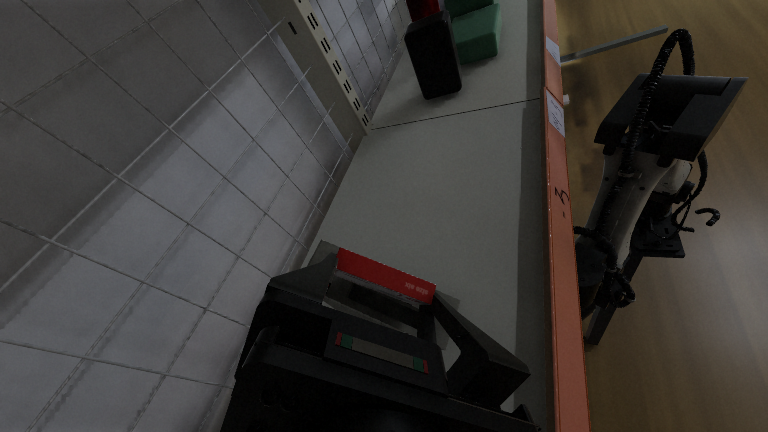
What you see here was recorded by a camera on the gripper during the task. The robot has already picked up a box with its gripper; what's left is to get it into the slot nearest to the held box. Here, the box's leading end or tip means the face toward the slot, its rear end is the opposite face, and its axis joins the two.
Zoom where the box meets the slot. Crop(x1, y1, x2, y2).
crop(230, 200, 450, 420)
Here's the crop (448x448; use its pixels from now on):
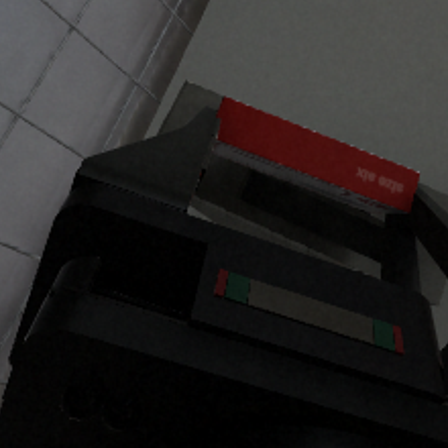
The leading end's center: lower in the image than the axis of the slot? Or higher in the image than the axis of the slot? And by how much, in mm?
higher, 17.7 mm
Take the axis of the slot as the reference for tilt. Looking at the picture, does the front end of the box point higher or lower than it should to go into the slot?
higher
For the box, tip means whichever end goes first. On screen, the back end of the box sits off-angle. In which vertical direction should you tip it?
Up
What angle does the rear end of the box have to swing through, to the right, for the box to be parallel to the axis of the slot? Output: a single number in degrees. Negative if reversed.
-10
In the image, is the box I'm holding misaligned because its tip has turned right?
No
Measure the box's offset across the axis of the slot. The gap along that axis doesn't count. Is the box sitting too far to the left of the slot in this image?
Yes
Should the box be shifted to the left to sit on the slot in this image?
No
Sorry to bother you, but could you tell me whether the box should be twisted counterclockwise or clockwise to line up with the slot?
Clockwise
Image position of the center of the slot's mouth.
(326, 216)
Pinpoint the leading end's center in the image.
(292, 164)
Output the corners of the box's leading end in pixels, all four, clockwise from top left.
(213, 114), (379, 178), (369, 213), (199, 148)
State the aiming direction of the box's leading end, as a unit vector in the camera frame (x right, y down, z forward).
[-0.25, 0.28, 0.93]
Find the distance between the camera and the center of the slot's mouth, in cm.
21.8 cm
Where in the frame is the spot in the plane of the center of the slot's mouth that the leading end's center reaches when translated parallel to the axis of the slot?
(291, 166)
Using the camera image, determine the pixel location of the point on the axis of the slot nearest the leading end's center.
(328, 215)
